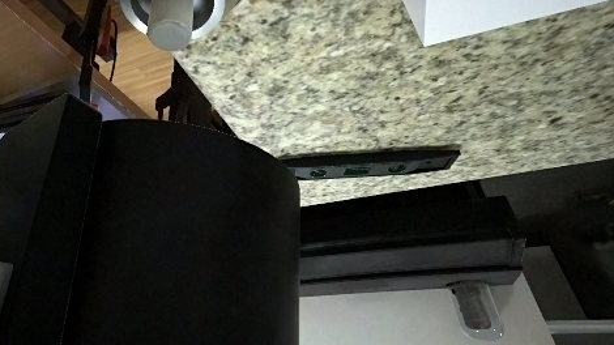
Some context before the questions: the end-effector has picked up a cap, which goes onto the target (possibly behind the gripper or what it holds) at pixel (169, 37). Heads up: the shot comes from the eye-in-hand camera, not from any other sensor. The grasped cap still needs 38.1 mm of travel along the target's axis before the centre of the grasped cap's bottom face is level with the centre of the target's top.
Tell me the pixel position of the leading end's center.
[177, 182]
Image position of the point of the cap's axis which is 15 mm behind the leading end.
[164, 253]
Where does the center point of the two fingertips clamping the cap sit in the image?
[157, 174]
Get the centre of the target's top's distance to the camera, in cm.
10.1 cm
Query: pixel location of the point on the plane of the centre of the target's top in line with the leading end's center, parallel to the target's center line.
[185, 55]
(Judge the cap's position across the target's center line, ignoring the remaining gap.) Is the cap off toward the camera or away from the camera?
away from the camera
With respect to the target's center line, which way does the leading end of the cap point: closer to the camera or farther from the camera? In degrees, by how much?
3 degrees closer
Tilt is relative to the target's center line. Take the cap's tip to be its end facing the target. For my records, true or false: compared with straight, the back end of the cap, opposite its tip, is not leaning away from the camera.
False
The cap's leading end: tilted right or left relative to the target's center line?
Right
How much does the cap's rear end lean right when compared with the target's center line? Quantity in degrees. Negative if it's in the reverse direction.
-7
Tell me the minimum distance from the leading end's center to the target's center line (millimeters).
7.9
